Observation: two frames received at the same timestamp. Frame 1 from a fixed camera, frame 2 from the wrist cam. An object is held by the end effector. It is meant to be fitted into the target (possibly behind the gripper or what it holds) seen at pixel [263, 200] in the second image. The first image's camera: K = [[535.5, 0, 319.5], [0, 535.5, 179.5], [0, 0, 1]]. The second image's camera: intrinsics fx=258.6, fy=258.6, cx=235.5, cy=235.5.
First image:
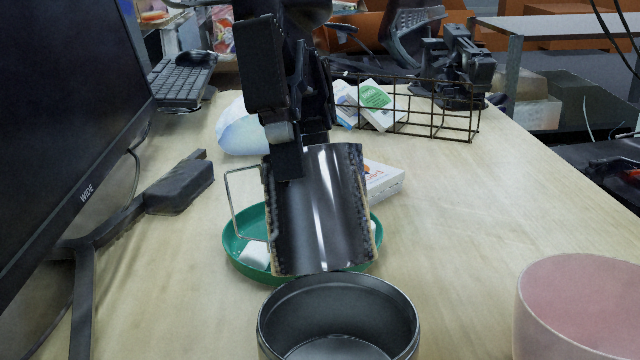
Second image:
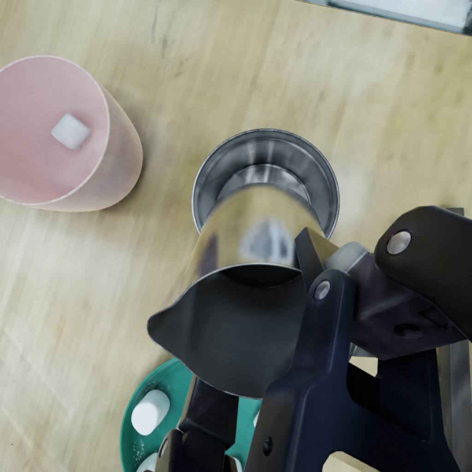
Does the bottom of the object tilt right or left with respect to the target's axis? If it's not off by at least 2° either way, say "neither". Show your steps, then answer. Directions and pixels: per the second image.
Bottom at [260, 240]
50 mm back along its center line: [260, 285]
If it were straight, that would be at [262, 237]
The difference has a component of 1.9 px left
At about 2.06 px/mm, that's 1.9 / 2.06 = 0.9 mm
Its upper end leans asin(0.9 / 50) = 1° that way, so its bottom points right
=> neither

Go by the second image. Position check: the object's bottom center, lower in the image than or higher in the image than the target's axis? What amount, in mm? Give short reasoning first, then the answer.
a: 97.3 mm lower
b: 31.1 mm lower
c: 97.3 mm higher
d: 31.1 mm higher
Bottom at [260, 240], target at [263, 200]
Gap along the axis ≈ 22.1 mm
Pushed straight in, it lands at [260, 241]
Its miss has a component of 40.7 px down in the image
Scale that way ≈ 1.31 px/mm
Offset = 40.7 / 1.31 = 31.1 mm
=> b

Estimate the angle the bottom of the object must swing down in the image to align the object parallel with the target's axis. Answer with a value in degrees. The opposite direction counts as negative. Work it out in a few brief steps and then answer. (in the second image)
Bottom at [260, 240]
50 mm back along its center line: [260, 285]
If it were straight, that would be at [262, 237]
The difference has a component of 48.1 px down in the image
At about 2.05 px/mm, that's 48.1 / 2.05 = 23.5 mm
Its upper end leans asin(23.5 / 50) = 28° that way, so its bottom points up in the image
=> 28
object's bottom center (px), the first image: [324, 265]
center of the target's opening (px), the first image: [337, 315]
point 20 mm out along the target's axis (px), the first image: [337, 291]
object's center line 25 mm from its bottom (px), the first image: [319, 231]
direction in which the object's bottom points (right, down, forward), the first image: [0.16, 0.99, -0.04]
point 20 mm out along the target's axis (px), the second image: [264, 195]
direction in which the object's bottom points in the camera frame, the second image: [0.09, -0.43, 0.90]
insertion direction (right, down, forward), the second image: [0.08, 0.05, 1.00]
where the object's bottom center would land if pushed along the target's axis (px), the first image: [325, 290]
